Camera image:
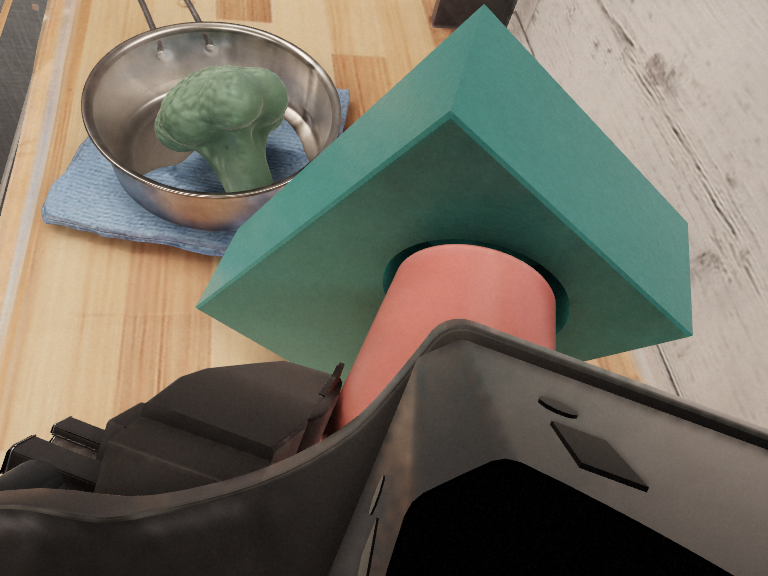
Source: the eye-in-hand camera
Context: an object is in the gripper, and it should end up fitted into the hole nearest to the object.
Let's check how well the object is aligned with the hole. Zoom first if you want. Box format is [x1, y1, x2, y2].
[310, 10, 720, 420]
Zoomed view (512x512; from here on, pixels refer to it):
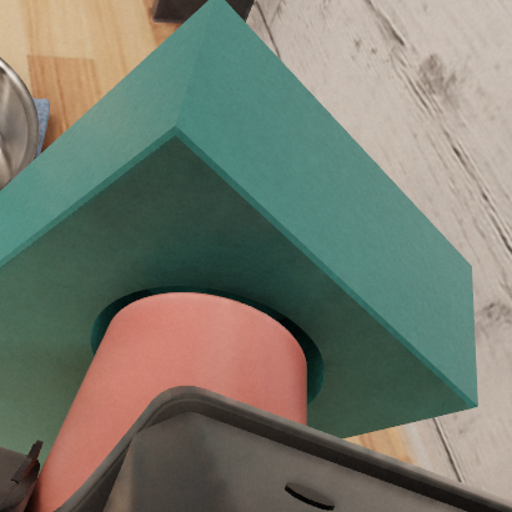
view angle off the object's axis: 56°
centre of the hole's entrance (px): [202, 363]
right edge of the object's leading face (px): [304, 378]
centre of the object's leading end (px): [203, 355]
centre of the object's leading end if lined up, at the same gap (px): [195, 397]
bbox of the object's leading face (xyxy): [107, 289, 307, 409]
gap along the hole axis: 7 mm

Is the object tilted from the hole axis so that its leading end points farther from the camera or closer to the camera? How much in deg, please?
0°
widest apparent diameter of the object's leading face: 204 px
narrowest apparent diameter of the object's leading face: 114 px
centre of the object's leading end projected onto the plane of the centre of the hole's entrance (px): [211, 320]

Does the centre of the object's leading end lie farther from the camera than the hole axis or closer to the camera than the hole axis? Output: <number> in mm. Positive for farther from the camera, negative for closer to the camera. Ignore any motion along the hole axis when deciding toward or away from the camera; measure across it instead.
-13

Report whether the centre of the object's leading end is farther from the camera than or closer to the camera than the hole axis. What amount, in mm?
13 mm closer
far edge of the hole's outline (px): [190, 419]
